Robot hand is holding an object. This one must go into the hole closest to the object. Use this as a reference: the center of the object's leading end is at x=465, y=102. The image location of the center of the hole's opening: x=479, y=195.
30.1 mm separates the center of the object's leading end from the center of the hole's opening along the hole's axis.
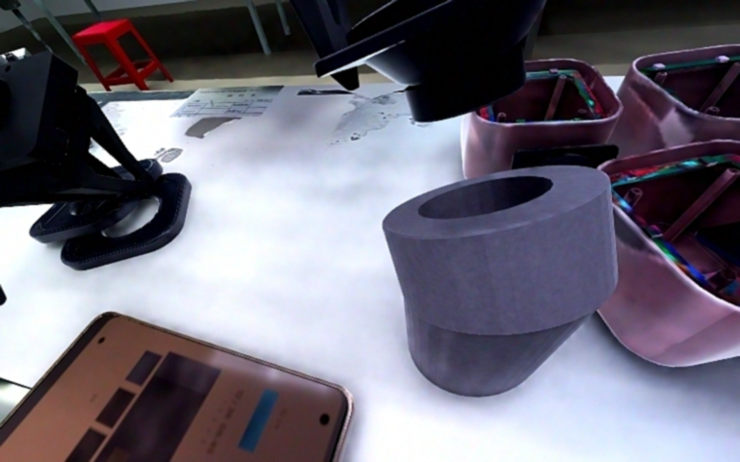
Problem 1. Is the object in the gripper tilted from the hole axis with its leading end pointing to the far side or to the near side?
Far side
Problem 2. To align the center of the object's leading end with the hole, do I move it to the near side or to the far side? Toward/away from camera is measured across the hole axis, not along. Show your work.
Leading end at x=465, y=102, hole at x=479, y=195
Gap along the axis ≈ 30.1 mm
Pushed straight in, it lands at x=487, y=212
Its miss has a component of 18.0 px to the near side
Scale that way ≈ 0.86 px/mm
Offset = 18.0 / 0.86 = 20.9 mm
So: Far side
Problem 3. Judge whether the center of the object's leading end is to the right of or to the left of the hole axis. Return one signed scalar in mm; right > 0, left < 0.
+1.4
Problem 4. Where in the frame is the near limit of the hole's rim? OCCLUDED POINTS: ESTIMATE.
x=482, y=214
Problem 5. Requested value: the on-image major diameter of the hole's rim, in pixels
139 px
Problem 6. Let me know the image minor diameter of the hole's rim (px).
32 px
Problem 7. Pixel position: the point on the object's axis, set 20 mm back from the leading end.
x=447, y=12
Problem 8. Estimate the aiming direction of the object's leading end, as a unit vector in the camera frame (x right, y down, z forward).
[0.35, 0.83, 0.44]
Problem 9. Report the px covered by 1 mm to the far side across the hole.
0.7
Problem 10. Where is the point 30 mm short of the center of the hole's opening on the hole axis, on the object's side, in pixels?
x=461, y=106
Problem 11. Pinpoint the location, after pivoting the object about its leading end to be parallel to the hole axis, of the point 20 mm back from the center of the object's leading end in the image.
x=448, y=15
